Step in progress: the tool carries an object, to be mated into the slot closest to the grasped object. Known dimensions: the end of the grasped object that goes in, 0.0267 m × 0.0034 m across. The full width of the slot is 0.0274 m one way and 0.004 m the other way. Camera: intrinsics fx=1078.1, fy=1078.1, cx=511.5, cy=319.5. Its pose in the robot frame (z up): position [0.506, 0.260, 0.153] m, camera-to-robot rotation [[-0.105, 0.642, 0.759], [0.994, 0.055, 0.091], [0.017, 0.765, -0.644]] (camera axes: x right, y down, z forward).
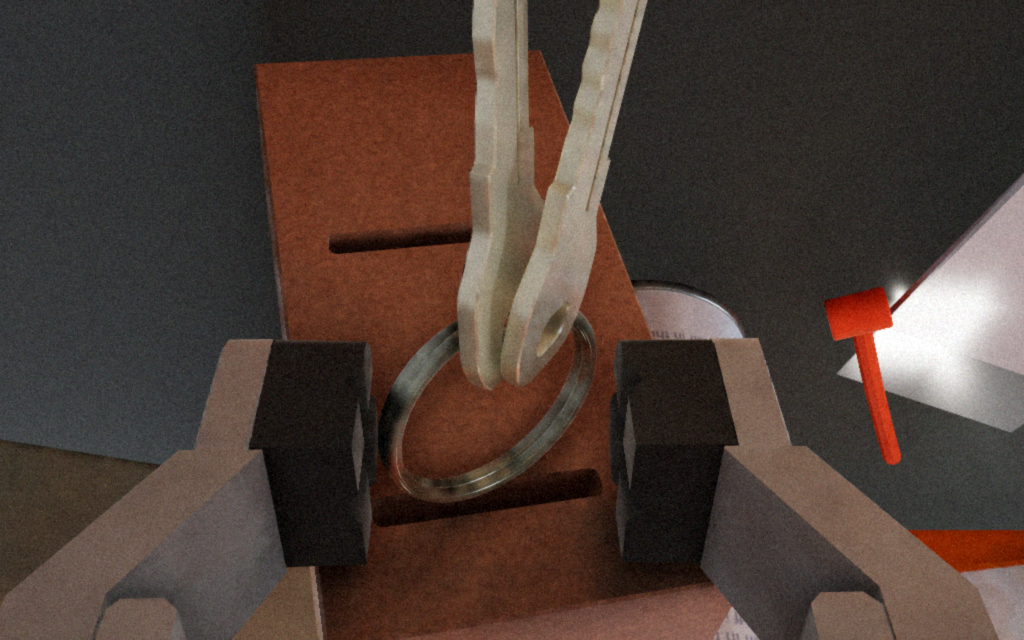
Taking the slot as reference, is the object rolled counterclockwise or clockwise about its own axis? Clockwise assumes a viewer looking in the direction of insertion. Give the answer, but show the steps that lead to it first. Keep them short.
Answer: Across its leading end, its midline runs from (441, 505) to (530, 462)
Matched to the slot, that would run from (434, 491) to (537, 475)
So it's rolled about 21° counterclockwise
So: Counterclockwise

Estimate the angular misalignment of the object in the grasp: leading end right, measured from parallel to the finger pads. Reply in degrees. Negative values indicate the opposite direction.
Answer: -3

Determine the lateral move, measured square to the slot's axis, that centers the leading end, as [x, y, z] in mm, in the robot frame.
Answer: [0.0, 0.5, 0.1]

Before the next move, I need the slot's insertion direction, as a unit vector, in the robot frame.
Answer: [1.00, 0.00, 0.00]

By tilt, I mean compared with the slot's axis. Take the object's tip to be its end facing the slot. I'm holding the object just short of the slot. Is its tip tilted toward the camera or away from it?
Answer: Toward the camera.

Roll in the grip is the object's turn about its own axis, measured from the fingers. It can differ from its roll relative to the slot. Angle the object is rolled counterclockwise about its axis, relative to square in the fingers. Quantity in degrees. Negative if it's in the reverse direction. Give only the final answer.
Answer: +33

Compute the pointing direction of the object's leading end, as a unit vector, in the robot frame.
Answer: [0.98, 0.05, 0.17]

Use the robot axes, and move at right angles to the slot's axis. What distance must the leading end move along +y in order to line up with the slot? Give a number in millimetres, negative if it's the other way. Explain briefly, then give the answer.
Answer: Move right ≈ 0.5 mm, along [0.00, 0.99, 0.15]
Move farther from the camera ≈ 0.0 mm, along [0.00, 0.15, -0.99]
y: 0.5 × 0.99 + 0.0 × 0.15 = 0.5 mm
So: +0.5

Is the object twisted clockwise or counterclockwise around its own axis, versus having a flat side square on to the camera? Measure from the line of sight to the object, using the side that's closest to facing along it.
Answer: Counterclockwise

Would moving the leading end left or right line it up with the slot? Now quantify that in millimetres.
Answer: Right, 0.5 mm

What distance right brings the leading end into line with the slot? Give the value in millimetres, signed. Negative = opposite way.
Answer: +0.5

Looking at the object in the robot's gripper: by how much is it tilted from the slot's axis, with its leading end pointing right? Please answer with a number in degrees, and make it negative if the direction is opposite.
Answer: +4

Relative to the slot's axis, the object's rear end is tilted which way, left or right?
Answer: Left
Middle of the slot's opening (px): (489, 496)
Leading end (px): (486, 483)
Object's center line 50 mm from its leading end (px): (509, 90)
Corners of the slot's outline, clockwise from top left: (369, 498), (596, 466), (605, 494), (374, 528)
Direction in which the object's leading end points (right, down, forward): [-0.05, 0.77, 0.64]
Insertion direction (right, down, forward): [-0.11, 0.64, 0.76]
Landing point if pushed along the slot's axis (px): (484, 495)
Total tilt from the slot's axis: 10°
